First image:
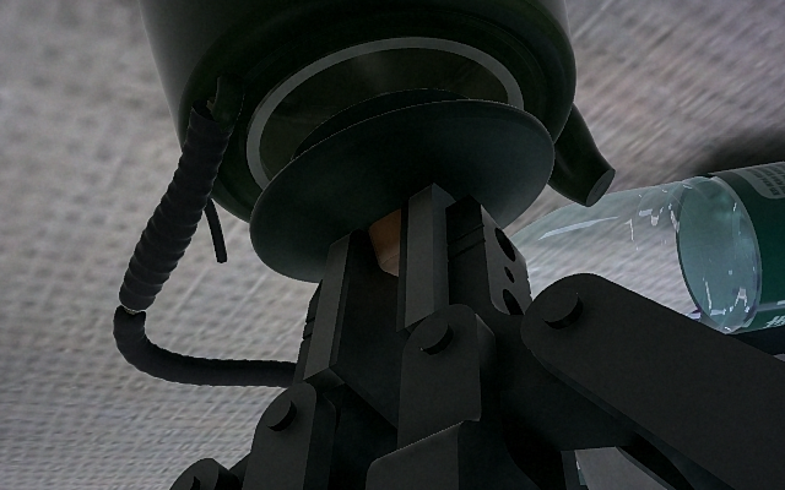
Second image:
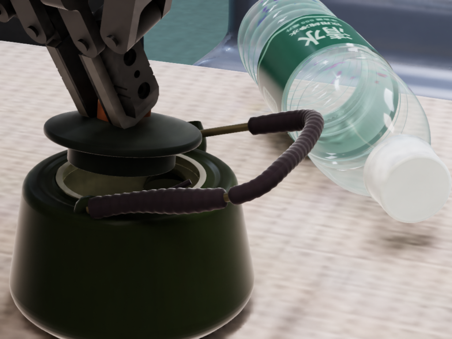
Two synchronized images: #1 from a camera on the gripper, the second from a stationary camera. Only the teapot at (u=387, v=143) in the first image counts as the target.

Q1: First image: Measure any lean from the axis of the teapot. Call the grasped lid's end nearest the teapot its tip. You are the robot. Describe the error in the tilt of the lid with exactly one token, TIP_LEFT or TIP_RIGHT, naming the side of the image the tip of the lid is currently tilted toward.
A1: TIP_LEFT
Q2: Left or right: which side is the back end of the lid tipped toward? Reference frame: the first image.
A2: Right
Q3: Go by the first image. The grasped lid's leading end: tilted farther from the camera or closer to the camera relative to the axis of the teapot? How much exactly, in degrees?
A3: closer, 6°
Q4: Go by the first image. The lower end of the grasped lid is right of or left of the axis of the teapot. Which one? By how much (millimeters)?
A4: 0 mm
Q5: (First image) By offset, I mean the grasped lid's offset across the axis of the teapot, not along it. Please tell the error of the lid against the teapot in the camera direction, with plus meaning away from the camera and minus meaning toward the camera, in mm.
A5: -4 mm
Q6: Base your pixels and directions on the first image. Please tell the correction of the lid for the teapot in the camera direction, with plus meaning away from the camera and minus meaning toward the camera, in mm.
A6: +4 mm
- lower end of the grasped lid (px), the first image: (388, 156)
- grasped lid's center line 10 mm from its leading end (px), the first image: (402, 197)
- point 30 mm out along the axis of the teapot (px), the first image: (416, 264)
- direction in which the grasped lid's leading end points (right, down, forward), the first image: [-0.28, -0.86, 0.42]
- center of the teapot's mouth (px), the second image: (131, 174)
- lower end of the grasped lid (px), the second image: (121, 161)
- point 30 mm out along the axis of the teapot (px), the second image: (130, 102)
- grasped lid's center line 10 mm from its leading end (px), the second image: (122, 136)
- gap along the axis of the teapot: 6 mm
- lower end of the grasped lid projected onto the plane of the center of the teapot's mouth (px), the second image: (121, 176)
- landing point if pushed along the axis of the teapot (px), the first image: (382, 132)
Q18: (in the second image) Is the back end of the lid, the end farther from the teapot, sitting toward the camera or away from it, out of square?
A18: Away from it
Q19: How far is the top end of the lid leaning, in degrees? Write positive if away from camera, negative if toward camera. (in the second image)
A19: +6°
